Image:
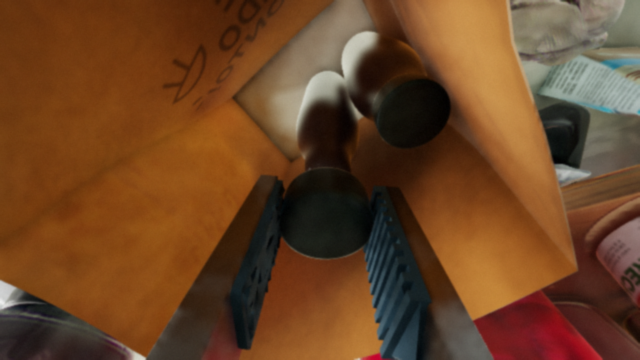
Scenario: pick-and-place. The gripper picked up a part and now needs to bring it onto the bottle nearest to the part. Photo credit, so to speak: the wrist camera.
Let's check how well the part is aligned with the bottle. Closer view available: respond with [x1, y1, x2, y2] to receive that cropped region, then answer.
[220, 120, 450, 350]
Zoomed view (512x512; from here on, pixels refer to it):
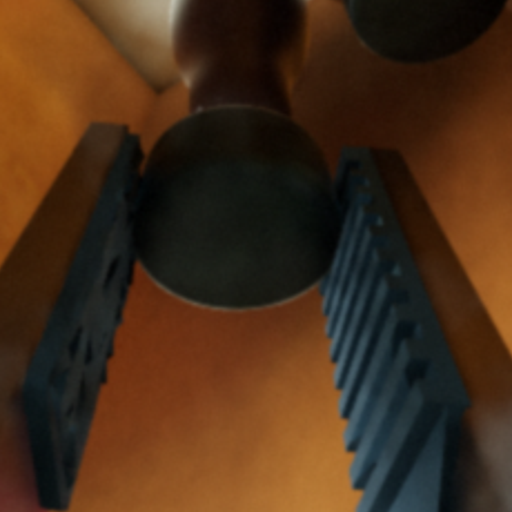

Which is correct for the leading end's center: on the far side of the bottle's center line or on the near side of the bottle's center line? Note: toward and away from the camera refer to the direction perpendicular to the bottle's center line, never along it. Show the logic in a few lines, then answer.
Leading end at [236, 181], bottle at [239, 132]
Gap along the axis ≈ 33.9 mm
Pushed straight on, it lands at [237, 82]
Its miss has a component of 49.6 px to the near side
Scale that way ≈ 3.56 px/mm
Offset = 49.6 / 3.56 = 13.9 mm
Final answer: Near side

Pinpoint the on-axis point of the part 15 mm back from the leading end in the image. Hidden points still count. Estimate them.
[236, 247]

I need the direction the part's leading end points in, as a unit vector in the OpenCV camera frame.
[0.01, -0.57, 0.82]

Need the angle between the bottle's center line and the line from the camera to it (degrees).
36°

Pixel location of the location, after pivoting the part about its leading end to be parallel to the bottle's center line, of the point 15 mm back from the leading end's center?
[235, 248]

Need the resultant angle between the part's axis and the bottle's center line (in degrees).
2°
